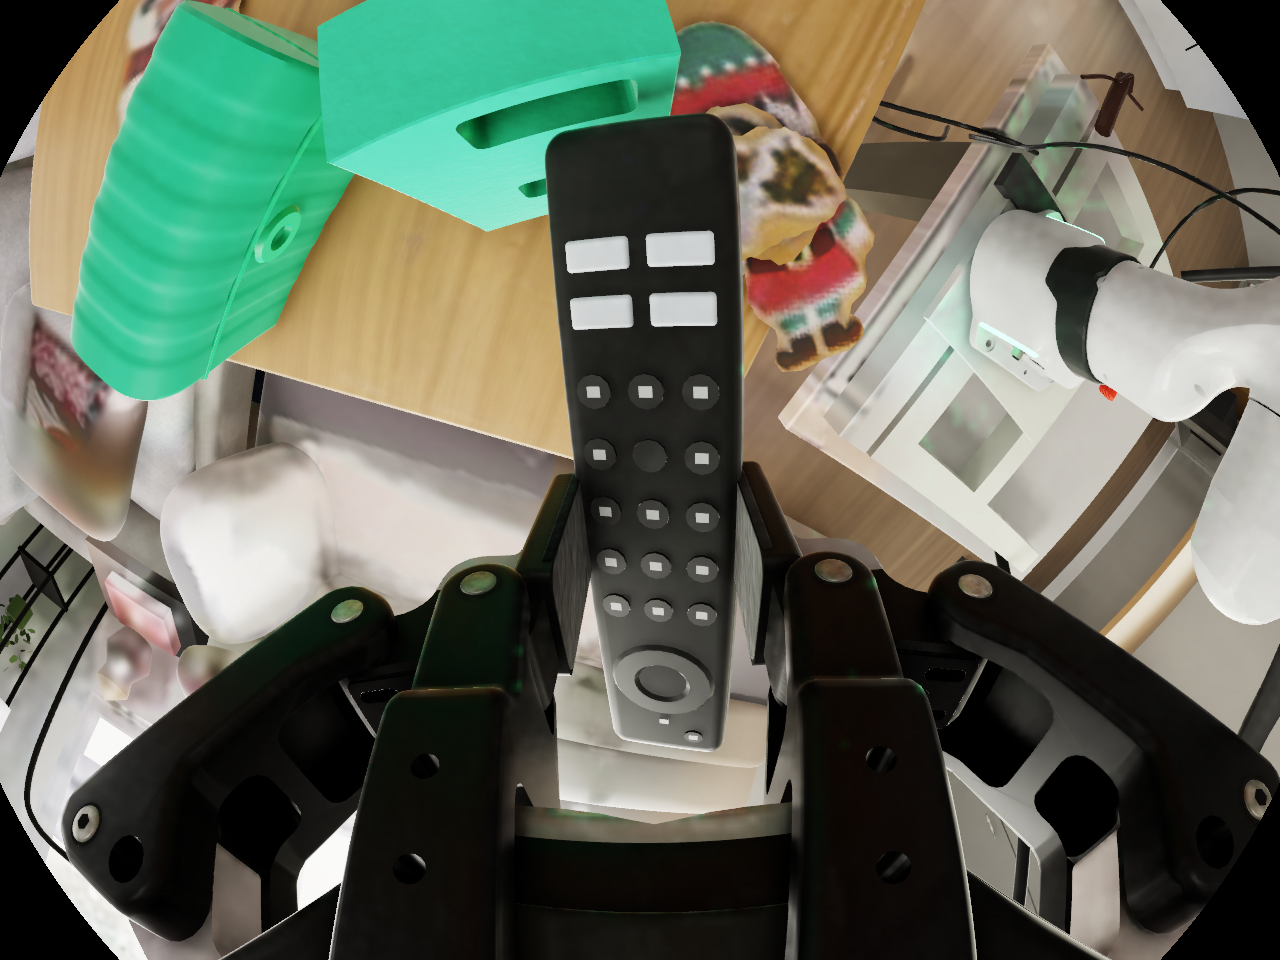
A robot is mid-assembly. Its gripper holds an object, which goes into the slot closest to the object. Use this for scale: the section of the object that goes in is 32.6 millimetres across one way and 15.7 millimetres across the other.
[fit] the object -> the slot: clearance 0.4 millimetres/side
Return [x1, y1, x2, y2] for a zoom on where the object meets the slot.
[190, 0, 980, 790]
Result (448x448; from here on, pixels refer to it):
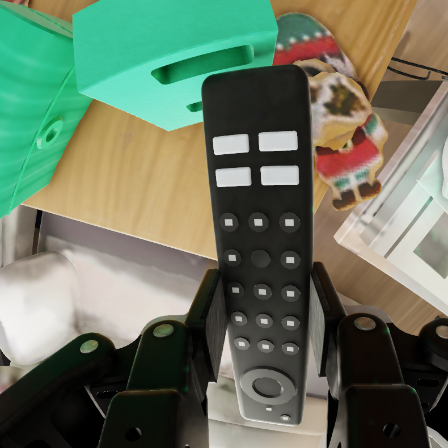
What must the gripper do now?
Tilt the object's tail end 8 degrees to the right and 5 degrees nearer to the camera, pivoting on its leading end. Turn it 15 degrees clockwise, as seen from its tail end. Move the object 15 mm to the left and 3 mm further from the camera. Then guide it straight in.
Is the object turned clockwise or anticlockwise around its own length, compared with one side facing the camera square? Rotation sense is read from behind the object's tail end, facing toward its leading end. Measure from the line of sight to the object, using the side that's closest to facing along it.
Anticlockwise
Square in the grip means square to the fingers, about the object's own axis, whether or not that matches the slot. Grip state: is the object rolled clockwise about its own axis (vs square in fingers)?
No
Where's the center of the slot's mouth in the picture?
(203, 64)
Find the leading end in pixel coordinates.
(255, 72)
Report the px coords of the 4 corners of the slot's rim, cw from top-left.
(147, 71), (253, 43), (253, 63), (163, 86)
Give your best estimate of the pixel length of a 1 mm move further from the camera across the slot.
1.2
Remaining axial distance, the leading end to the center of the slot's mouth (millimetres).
8 mm
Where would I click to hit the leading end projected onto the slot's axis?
(208, 85)
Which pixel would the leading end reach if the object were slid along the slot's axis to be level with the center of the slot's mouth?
(250, 51)
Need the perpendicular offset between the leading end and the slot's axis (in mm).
16
